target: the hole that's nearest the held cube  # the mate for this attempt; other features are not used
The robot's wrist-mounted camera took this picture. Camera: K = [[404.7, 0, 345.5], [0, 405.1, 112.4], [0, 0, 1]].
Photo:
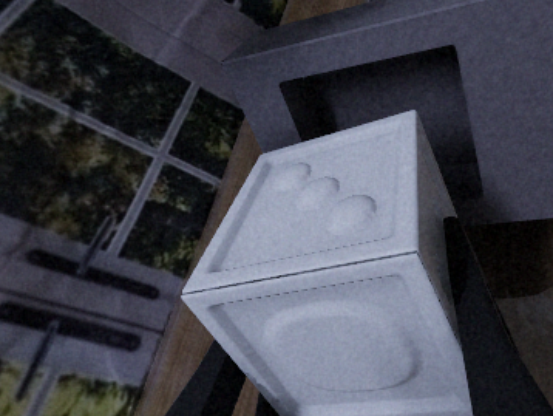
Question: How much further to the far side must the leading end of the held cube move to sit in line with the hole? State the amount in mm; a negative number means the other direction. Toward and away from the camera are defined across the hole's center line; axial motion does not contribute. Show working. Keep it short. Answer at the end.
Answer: Leading end at (365, 197), hole at (383, 141)
Gap along the axis ≈ 5.4 mm
Pushed straight in, it lands at (367, 187)
Its miss has a component of 47.4 px to the far side
Scale that way ≈ 2.42 px/mm
Offset = 47.4 / 2.42 = 19.6 mm
=> -19.6
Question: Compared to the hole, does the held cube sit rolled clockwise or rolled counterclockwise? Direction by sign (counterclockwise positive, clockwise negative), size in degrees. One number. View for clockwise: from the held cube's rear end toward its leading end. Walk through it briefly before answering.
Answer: Across its leading end, its midline runs from (295, 213) to (443, 179)
Matched to the hole, that would run from (292, 208) to (445, 186)
So it's rolled about 6° counterclockwise
=> 6
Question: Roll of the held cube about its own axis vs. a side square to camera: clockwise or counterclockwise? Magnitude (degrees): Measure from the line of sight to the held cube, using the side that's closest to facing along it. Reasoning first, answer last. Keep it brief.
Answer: Across its leading end, its midline runs from (295, 213) to (443, 179)
Square to the camera, that would run from (287, 184) to (445, 211)
So it's rolled about 29° counterclockwise
=> Counterclockwise, 29 deg
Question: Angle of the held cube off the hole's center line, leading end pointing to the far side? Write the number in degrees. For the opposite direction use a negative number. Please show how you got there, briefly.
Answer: Leading end at (365, 197)
50 mm back along its center line: (342, 344)
If it were straight, that would be at (333, 345)
The difference has a component of 2.9 px to the near side
At about 2.51 px/mm, that's 2.9 / 2.51 = 1.2 mm
Its rear end leans asin(1.2 / 50) = 1° that way, so its leading end points to the far side
=> 1
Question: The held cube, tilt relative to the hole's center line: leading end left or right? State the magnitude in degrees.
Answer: Left, 2 deg
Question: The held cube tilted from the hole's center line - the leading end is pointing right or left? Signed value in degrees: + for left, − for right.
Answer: 2
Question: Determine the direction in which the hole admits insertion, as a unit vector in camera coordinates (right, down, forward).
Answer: [0.18, -0.49, 0.85]
